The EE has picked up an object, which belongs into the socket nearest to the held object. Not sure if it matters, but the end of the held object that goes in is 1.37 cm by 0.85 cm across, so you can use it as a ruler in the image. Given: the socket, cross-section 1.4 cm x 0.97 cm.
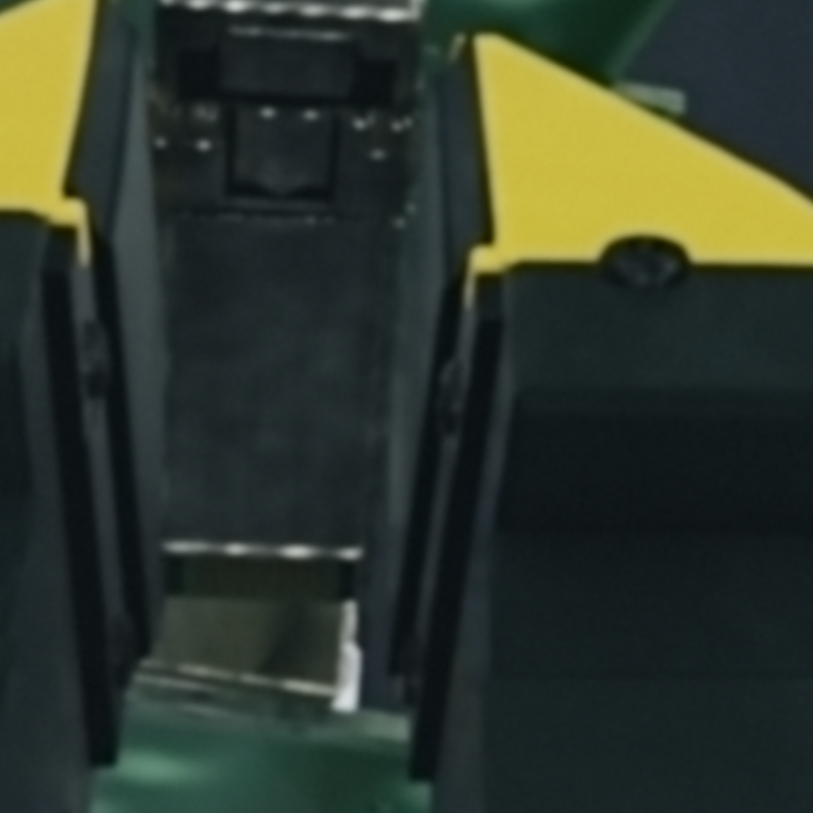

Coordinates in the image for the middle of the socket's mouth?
(237, 602)
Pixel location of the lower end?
(260, 600)
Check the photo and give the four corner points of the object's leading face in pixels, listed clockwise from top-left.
(153, 541), (372, 549), (368, 660), (143, 652)
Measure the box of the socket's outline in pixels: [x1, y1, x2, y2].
[120, 513, 349, 691]
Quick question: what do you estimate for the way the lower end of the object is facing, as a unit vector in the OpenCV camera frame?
[-0.12, 0.71, 0.70]
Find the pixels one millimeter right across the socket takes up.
15.5
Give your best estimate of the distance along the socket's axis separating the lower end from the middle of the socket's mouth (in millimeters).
4 mm
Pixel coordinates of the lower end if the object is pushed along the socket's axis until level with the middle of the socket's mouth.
(241, 625)
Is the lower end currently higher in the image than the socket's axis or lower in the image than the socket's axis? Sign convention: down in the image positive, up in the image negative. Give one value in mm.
2
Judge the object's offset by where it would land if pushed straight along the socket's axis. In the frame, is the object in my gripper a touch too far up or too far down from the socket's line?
down
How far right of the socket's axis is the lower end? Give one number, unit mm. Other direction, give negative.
0
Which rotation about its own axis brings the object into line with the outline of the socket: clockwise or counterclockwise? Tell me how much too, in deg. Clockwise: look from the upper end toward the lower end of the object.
0°
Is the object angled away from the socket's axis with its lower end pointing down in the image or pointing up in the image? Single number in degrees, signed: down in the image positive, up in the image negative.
14
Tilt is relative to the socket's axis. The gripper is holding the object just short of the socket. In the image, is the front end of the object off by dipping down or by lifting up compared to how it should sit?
down
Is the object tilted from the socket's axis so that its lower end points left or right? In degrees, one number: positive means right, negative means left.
14
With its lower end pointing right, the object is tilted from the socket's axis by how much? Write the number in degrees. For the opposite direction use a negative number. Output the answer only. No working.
14
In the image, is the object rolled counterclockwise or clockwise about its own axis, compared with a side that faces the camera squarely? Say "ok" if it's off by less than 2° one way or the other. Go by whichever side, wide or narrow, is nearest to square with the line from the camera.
ok
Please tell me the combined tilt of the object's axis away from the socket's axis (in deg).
20°
